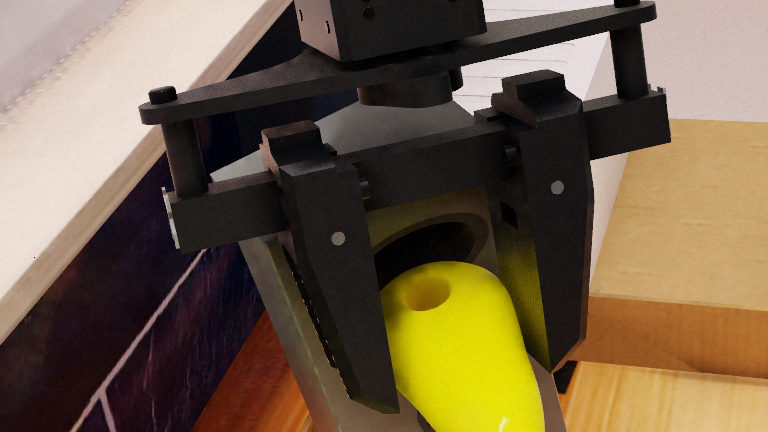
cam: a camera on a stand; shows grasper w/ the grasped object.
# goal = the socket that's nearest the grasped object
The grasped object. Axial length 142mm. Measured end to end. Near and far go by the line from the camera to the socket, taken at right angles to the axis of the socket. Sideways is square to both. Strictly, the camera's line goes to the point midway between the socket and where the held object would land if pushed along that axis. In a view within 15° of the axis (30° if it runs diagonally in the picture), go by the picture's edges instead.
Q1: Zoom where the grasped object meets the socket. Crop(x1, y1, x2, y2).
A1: crop(230, 82, 580, 432)
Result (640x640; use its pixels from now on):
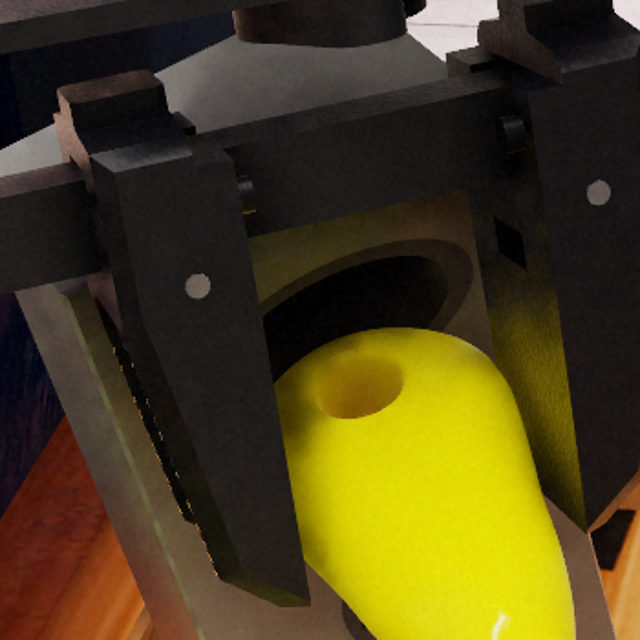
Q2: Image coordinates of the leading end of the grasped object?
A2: [335, 355]
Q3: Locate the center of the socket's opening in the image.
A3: [330, 337]
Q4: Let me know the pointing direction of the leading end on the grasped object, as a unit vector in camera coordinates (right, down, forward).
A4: [-0.35, -0.63, 0.70]
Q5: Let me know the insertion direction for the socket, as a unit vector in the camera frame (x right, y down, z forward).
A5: [-0.43, -0.44, 0.79]
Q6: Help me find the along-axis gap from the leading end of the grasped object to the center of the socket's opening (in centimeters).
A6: 0.16 cm
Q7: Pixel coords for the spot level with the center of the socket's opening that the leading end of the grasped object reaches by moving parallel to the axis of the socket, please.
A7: [329, 349]
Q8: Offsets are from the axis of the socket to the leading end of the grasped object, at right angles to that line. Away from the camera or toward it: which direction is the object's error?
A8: Away from the camera.
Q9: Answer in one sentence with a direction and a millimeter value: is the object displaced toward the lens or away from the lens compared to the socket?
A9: It is displaced 1.3 mm away from the lens.
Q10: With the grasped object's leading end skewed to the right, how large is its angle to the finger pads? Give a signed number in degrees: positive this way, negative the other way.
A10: -4
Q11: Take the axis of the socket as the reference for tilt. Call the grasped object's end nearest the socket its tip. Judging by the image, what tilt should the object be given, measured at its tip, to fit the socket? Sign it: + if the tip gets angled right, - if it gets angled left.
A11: -11°
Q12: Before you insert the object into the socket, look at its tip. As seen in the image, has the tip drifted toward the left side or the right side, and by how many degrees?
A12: The right side, 11 degrees
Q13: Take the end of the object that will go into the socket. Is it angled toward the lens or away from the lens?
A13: Toward the lens
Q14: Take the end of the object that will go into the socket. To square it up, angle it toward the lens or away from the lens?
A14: Away from the lens
